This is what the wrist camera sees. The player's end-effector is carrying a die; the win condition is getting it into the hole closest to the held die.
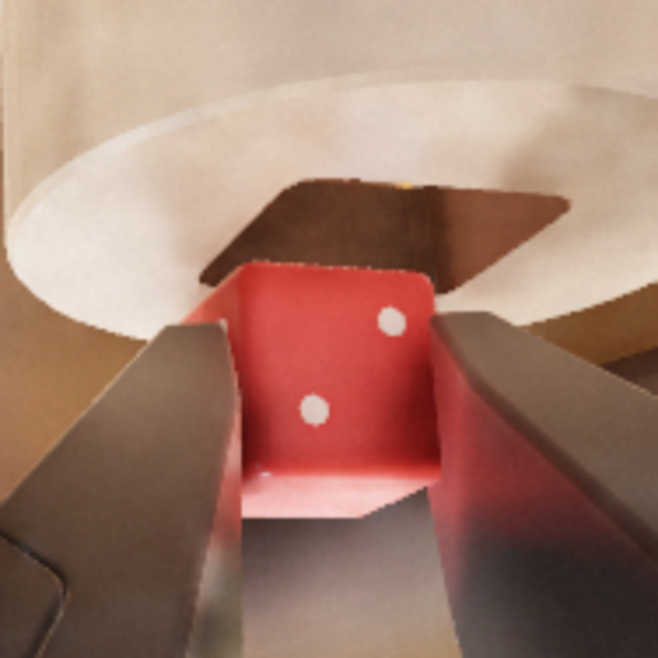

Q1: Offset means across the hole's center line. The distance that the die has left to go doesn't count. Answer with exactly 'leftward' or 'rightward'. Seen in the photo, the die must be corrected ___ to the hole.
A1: rightward
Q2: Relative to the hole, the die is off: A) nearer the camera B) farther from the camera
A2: B
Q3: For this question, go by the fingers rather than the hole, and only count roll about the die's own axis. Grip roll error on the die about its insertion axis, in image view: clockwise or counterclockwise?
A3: clockwise
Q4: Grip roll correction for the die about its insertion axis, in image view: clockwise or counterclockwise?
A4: counterclockwise
